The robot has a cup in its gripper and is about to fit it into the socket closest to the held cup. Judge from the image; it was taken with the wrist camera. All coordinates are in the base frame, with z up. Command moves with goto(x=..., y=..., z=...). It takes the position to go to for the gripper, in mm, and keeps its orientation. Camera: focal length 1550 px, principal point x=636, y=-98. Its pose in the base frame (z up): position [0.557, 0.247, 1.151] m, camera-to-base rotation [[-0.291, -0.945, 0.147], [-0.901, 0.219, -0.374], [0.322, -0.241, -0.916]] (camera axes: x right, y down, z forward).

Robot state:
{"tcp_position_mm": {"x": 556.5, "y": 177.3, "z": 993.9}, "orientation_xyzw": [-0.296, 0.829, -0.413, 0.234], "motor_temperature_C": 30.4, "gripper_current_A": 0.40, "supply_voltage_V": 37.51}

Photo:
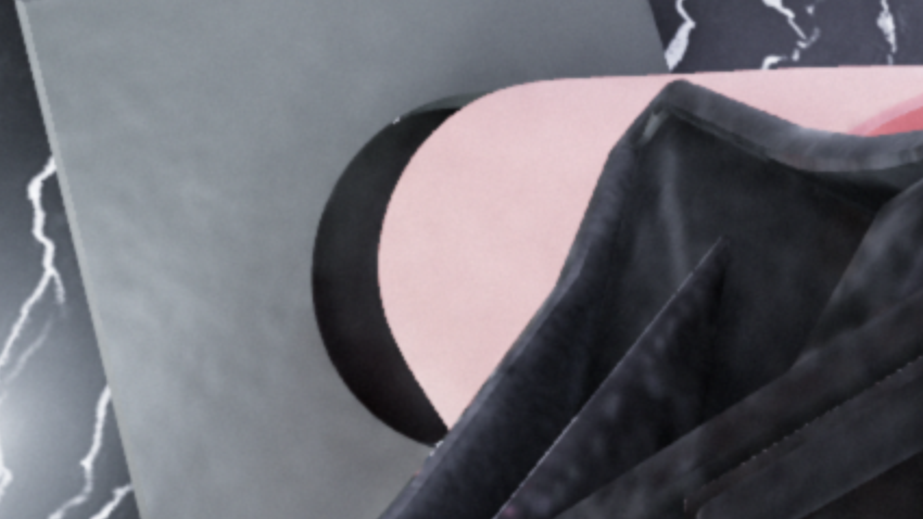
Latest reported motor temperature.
30.4 C
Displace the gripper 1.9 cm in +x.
goto(x=575.5, y=177.3, z=993.9)
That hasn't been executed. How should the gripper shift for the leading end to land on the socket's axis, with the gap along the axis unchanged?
goto(x=554.9, y=182.3, z=993.9)
